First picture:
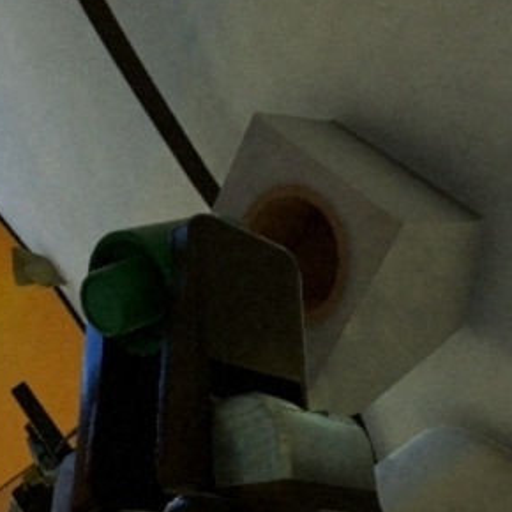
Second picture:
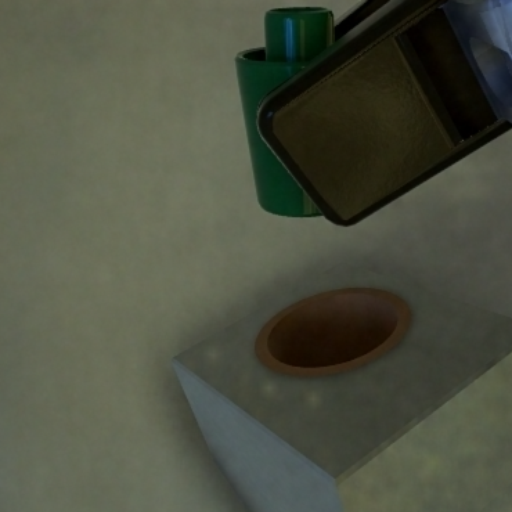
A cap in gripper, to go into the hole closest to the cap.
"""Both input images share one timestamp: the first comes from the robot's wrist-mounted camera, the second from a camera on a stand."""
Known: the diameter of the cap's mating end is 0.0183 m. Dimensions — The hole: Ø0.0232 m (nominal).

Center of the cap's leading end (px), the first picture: (225, 258)
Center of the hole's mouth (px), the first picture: (288, 256)
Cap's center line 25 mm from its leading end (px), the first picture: (114, 300)
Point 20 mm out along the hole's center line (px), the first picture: (213, 261)
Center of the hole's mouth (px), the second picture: (331, 327)
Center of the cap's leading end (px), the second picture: (305, 200)
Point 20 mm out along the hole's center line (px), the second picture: (303, 221)
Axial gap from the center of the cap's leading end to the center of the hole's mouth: 2.2 cm
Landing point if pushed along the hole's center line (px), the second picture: (335, 313)
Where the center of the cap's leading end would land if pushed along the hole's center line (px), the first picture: (307, 252)

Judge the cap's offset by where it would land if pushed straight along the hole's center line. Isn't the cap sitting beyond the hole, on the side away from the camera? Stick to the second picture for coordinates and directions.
Yes

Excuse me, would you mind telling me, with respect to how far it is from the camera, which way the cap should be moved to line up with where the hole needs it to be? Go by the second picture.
Nearer the camera

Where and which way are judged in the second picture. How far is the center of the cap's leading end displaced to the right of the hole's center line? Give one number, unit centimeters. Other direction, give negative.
0.1

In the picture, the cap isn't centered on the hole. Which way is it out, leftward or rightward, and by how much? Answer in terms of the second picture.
Rightward, 1 mm

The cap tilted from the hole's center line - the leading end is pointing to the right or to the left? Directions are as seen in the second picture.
Left

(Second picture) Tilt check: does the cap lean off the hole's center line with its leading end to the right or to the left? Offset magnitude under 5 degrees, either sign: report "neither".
Left

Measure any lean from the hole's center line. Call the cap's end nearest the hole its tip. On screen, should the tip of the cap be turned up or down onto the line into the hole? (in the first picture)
down

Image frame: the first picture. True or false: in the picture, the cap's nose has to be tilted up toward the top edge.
False
